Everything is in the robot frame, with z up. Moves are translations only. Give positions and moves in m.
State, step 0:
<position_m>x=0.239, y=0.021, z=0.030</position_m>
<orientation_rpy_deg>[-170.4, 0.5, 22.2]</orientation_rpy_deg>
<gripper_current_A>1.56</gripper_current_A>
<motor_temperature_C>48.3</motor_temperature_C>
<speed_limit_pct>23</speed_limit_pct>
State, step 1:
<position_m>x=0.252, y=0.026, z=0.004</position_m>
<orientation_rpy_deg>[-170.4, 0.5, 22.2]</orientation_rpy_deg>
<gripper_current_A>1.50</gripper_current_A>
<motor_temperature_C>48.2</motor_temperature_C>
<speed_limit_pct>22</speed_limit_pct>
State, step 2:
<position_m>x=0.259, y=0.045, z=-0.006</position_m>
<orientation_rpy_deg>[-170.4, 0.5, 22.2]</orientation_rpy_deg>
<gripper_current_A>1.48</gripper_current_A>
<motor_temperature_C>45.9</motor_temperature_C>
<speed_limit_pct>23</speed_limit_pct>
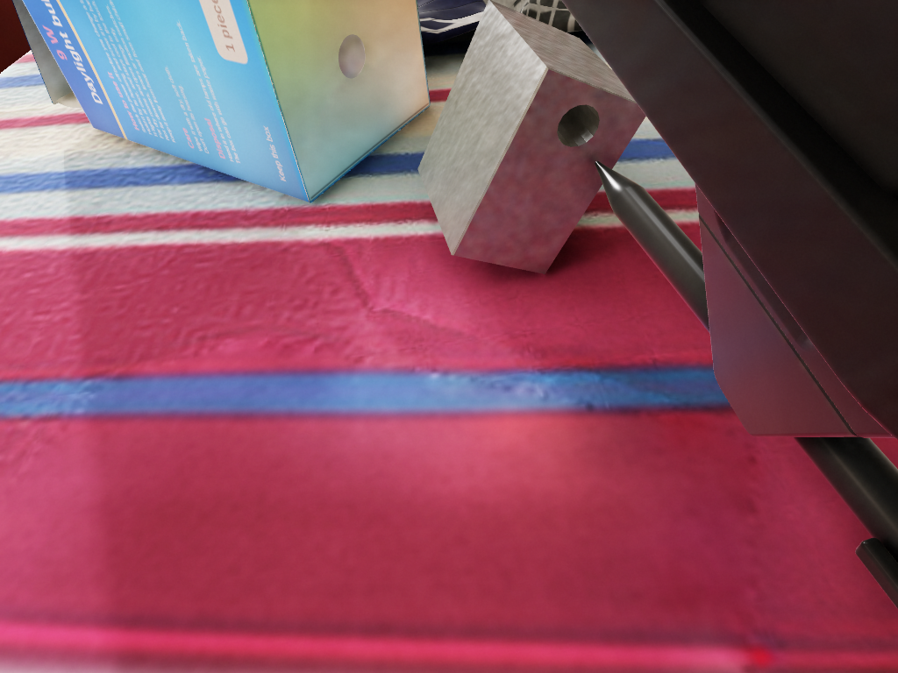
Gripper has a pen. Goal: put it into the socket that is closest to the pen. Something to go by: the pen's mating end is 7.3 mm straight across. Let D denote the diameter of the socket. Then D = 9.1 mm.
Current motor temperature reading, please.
45.9 C
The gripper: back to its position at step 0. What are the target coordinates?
x=0.239, y=0.021, z=0.030
